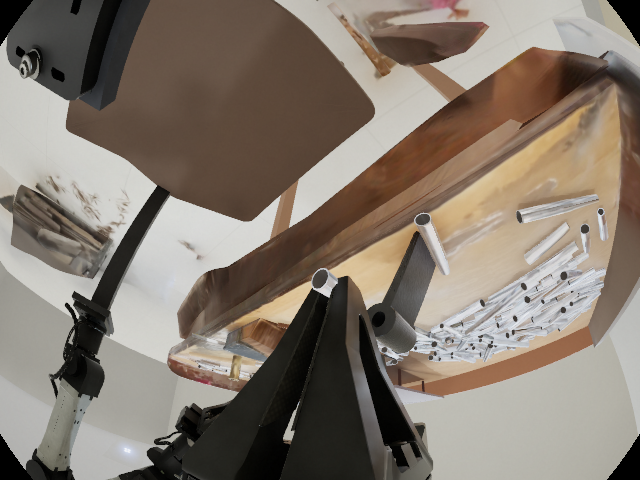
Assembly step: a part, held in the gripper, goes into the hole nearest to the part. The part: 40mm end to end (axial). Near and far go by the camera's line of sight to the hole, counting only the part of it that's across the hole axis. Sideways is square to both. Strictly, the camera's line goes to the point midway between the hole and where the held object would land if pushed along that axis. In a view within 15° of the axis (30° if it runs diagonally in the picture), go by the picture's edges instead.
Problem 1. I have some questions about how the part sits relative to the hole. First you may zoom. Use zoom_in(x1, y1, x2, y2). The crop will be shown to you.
zoom_in(310, 250, 410, 350)
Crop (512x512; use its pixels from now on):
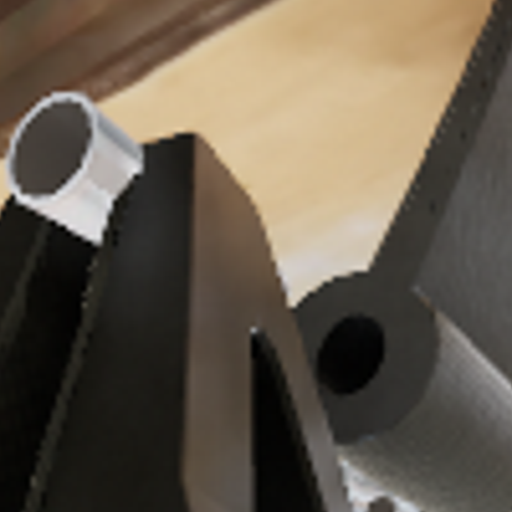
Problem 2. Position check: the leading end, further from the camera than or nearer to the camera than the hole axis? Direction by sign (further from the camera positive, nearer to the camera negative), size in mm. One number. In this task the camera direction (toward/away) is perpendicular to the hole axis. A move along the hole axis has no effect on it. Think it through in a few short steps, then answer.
Leading end at (264, 297), hole at (350, 354)
Gap along the axis ≈ 10.7 mm
Pushed straight in, it lands at (312, 336)
Its miss has a component of 40.5 px further from the camera
Scale that way ≈ 8.57 px/mm
Offset = 40.5 / 8.57 = 4.7 mm
Answer: 4.7
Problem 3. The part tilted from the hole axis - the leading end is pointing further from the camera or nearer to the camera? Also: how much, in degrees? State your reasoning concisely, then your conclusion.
If it were straight, the part would be seen about 36° from end-on
It's seen about 26° from end-on
Its rear end leans 36 - 26 = 10° nearer to the camera, so its leading end points further from the camera
Answer: Further, 10°
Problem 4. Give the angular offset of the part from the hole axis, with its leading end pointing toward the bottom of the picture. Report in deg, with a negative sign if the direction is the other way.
-2
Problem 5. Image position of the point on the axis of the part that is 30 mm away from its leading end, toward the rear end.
(116, 194)
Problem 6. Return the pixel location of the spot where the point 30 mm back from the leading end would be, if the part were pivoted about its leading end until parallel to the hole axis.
(85, 149)
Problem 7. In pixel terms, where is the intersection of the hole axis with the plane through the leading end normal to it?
(303, 316)
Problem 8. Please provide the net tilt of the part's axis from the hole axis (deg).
10°
